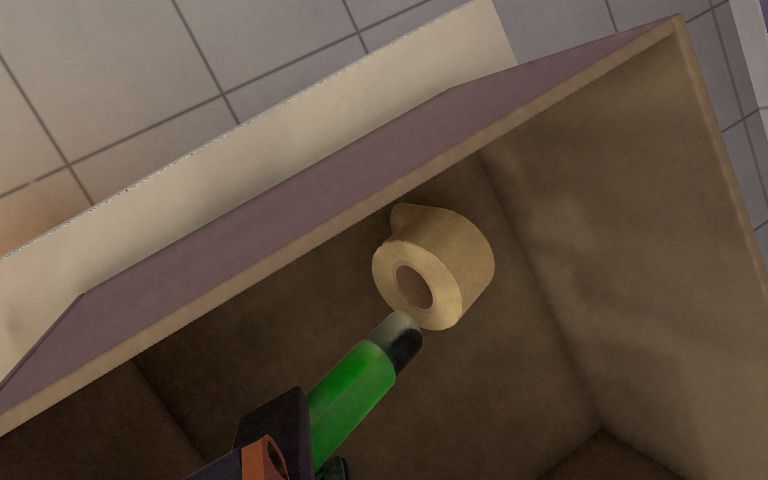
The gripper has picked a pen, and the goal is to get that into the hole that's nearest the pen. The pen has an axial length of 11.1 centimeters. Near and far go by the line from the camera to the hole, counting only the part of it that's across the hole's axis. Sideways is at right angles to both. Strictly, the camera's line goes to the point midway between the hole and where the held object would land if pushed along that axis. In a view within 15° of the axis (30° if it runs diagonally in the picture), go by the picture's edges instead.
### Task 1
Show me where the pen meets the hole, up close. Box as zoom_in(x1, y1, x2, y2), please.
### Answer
zoom_in(280, 180, 510, 410)
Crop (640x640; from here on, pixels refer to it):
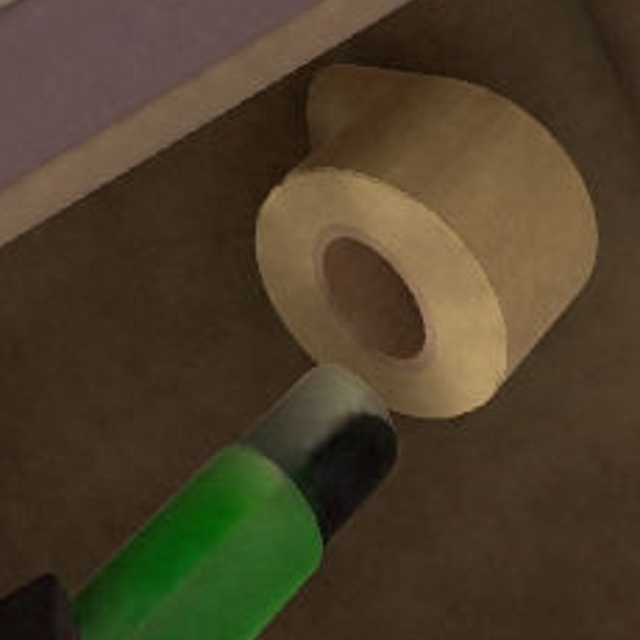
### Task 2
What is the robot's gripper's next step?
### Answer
Move the pen 9.7 mm left and 3.1 mm to the near side. Then push it straight in.
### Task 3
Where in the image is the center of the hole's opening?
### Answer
(373, 299)
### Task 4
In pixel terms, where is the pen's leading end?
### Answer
(360, 412)
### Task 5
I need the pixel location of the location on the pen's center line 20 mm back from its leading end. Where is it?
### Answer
(273, 504)
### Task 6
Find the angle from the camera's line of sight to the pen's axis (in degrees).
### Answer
56°
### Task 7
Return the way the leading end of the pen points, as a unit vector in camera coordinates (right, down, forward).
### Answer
[0.60, -0.50, 0.62]
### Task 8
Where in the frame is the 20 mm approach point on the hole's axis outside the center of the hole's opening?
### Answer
(293, 381)
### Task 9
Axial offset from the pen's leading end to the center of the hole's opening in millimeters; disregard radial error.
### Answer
13.9 mm
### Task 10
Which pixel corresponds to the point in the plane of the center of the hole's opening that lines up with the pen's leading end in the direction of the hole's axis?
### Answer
(413, 355)
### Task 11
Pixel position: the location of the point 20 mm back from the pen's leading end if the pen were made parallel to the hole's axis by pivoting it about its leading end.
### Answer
(276, 505)
